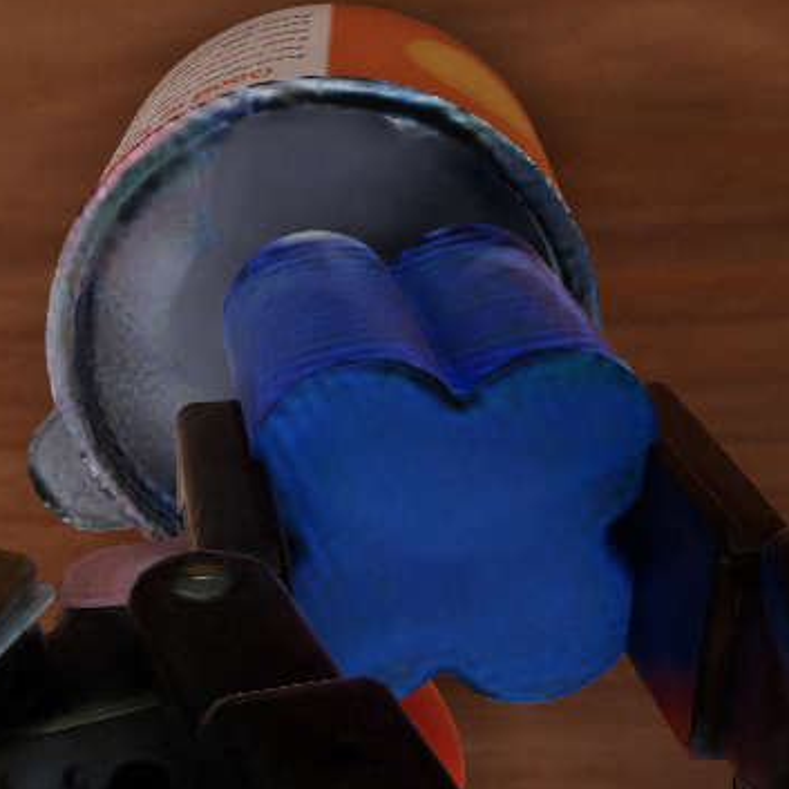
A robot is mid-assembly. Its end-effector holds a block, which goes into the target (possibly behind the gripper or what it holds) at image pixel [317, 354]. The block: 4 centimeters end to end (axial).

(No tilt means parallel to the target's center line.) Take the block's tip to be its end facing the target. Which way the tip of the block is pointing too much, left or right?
It points too much to the left.
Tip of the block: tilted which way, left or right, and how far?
8.1° to the left
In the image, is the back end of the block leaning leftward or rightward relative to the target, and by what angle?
Rightward, 8.1°
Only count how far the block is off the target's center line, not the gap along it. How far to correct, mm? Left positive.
7.7 mm
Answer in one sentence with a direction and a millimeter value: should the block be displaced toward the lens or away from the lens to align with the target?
It should be displaced 1.6 mm toward the lens.
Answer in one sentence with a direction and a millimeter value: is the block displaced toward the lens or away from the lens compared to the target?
It is displaced 1.6 mm away from the lens.
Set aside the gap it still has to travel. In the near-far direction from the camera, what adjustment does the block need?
Move it nearer the camera.
